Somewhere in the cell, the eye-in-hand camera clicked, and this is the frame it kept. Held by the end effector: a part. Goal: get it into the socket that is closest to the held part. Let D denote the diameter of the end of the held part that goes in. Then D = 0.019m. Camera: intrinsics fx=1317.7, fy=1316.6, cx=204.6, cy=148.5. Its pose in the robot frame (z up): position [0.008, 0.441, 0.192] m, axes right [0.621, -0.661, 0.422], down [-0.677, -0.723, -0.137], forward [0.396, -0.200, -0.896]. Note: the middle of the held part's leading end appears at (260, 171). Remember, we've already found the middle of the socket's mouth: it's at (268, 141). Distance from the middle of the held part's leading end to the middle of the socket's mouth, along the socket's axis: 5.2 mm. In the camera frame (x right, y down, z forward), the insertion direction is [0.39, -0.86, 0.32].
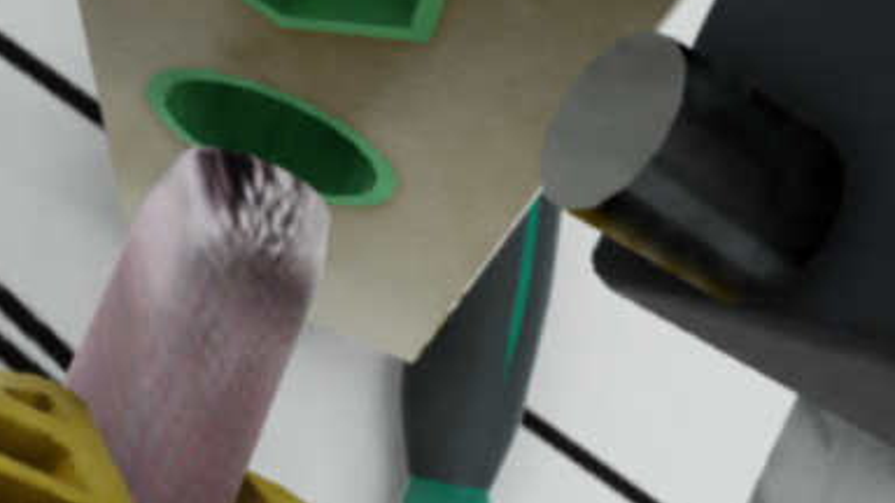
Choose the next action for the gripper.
Shift the part 0.0051 m to the far side. Then push it straight in.
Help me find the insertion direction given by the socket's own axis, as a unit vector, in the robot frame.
[0.95, 0.30, 0.00]
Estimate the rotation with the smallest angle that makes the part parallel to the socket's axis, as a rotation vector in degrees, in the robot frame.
[0, 1, -2]
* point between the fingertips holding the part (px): (116, 471)
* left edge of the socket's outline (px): (163, 95)
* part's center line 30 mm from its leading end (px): (143, 455)
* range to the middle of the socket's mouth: 13.9 cm
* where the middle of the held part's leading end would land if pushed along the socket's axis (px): (279, 127)
